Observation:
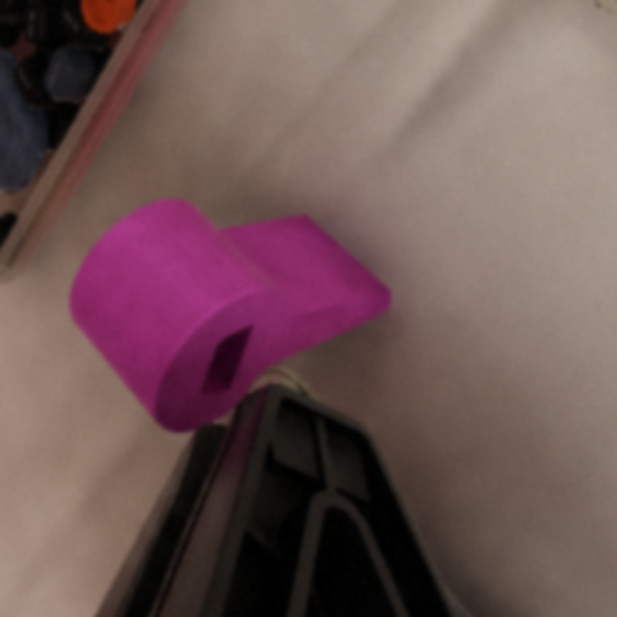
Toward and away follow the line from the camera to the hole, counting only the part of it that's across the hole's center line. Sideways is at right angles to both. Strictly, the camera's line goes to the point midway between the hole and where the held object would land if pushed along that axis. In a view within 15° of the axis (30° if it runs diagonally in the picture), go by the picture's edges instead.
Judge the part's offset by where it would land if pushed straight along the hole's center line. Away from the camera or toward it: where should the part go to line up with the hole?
Away from it
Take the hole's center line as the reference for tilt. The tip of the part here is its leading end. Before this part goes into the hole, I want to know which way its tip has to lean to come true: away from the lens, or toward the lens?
Away from the lens
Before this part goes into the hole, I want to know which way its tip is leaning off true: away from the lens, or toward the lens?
Toward the lens
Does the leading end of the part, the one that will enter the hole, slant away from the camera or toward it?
toward
